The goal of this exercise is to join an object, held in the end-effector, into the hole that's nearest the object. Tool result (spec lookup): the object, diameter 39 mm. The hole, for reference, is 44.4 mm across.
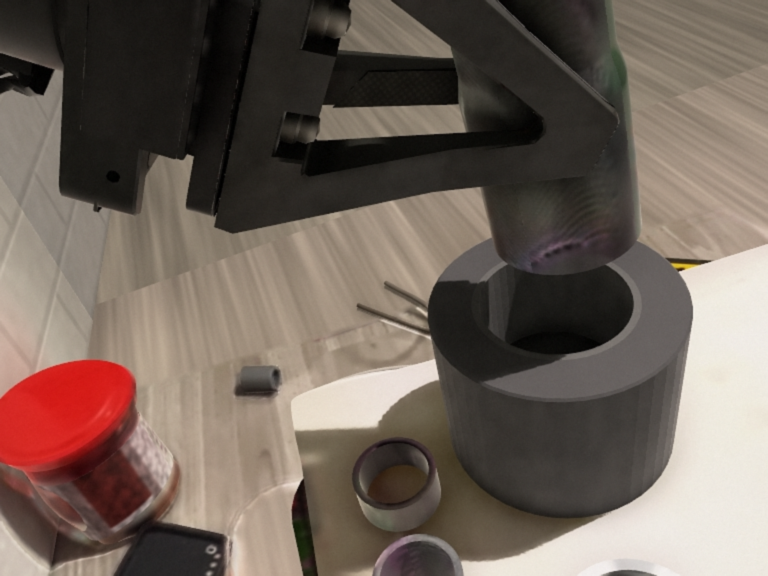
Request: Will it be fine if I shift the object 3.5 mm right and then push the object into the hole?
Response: No. That move goes the wrong way. Tilt the object's back end 7° right and 2° toward the camera, pivoting on its lower end. Shift the object 3.5 mm left. Then guide it straight in.
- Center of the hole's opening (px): (553, 299)
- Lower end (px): (565, 230)
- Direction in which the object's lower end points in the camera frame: [0.29, 0.76, 0.58]
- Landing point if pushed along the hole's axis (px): (566, 300)
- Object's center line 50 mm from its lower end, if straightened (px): (562, 51)
